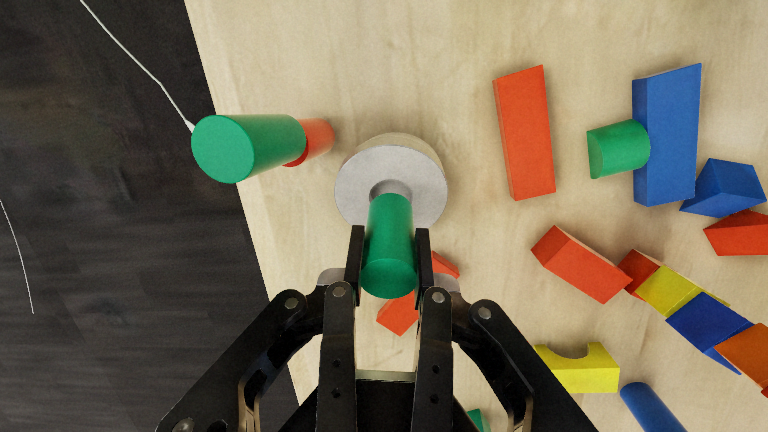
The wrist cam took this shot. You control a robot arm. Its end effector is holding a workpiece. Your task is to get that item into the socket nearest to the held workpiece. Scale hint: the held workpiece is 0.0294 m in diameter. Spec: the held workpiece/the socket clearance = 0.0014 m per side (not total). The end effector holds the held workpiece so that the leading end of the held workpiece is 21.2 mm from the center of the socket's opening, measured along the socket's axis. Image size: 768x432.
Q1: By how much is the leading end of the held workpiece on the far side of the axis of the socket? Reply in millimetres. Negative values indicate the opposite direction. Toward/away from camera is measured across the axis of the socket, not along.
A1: -4.0
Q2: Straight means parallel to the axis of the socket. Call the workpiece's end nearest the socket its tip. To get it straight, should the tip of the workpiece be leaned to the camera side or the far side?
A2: Lean it 2° to the camera side.
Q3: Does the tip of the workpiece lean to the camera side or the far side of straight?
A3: It leans to the far side, by 2°.
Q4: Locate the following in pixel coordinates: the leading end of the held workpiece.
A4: x=390, y=211
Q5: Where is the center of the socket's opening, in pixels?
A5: x=390, y=198
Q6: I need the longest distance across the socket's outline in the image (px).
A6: 44 px
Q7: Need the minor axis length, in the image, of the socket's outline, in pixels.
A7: 36 px
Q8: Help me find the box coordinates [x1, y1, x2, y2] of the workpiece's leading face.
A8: [368, 192, 412, 228]
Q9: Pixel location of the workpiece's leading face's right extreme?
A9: x=412, y=211
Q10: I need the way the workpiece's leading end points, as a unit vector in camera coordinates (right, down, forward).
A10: [0.04, -0.58, 0.81]
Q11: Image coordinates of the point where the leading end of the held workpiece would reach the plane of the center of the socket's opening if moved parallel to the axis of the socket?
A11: x=390, y=193
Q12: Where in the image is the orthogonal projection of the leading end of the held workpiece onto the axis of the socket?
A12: x=390, y=216
